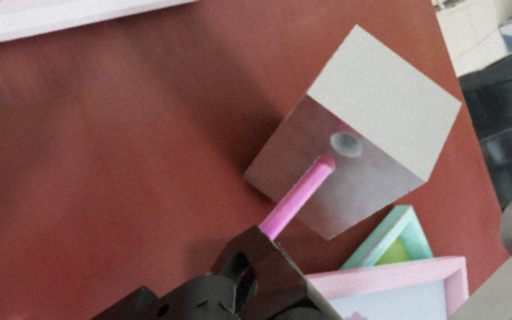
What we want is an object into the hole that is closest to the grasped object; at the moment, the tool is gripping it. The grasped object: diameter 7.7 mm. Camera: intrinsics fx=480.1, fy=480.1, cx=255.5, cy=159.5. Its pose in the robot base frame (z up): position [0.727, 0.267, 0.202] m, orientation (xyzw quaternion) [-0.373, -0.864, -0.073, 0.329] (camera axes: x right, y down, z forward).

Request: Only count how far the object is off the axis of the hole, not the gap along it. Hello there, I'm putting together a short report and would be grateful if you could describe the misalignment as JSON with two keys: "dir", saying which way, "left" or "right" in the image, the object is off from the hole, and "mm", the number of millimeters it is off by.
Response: {"dir": "left", "mm": 3}

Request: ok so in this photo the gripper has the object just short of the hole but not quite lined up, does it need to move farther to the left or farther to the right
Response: farther to the right

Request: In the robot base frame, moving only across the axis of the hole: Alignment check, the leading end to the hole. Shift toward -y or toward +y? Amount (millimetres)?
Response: 0 mm

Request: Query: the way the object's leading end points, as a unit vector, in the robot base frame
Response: [-0.97, 0.00, 0.25]

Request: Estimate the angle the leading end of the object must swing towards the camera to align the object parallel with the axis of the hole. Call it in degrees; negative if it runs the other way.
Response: -11.9

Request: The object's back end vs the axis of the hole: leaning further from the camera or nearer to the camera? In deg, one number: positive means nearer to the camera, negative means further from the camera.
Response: -11.9

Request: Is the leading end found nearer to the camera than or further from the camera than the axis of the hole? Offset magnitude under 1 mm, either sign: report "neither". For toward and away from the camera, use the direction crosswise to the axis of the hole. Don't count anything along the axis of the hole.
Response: further

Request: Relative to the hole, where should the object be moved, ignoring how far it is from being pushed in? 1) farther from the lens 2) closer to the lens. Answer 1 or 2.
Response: 2

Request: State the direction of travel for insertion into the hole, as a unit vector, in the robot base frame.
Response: [-1.00, 0.00, 0.00]

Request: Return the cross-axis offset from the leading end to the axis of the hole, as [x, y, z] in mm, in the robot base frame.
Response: [0.0, 0.3, 4.1]

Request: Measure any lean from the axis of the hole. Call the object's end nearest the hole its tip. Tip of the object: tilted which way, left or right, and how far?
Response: 8.3° to the right

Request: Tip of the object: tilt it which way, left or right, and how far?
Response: 8.3° to the left
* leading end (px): (328, 159)
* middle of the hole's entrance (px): (345, 145)
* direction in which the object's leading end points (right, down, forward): [0.65, -0.70, 0.31]

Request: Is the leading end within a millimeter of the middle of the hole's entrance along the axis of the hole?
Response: no
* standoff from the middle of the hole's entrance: 8 mm
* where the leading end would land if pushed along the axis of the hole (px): (337, 145)
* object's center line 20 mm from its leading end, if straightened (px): (306, 196)
